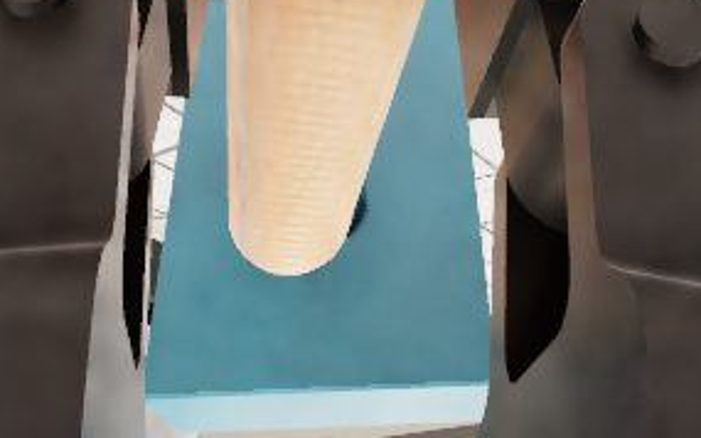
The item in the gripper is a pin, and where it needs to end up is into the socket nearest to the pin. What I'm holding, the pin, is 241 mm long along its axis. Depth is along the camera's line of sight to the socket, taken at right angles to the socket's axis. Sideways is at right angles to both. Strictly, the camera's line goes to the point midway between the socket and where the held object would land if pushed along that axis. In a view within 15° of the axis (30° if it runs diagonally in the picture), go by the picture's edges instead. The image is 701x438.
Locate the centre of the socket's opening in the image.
x=314, y=198
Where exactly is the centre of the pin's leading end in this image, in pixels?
x=289, y=218
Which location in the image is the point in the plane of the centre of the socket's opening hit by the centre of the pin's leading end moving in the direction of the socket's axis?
x=306, y=261
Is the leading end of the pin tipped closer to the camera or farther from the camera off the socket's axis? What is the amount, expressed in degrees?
farther, 6°
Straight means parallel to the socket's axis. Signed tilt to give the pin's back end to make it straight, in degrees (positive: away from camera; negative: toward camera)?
+6°
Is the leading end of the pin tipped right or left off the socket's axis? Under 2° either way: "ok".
left
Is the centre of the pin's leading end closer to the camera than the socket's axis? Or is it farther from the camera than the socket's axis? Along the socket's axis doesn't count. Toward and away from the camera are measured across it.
closer
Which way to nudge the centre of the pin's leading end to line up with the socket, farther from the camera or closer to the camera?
farther
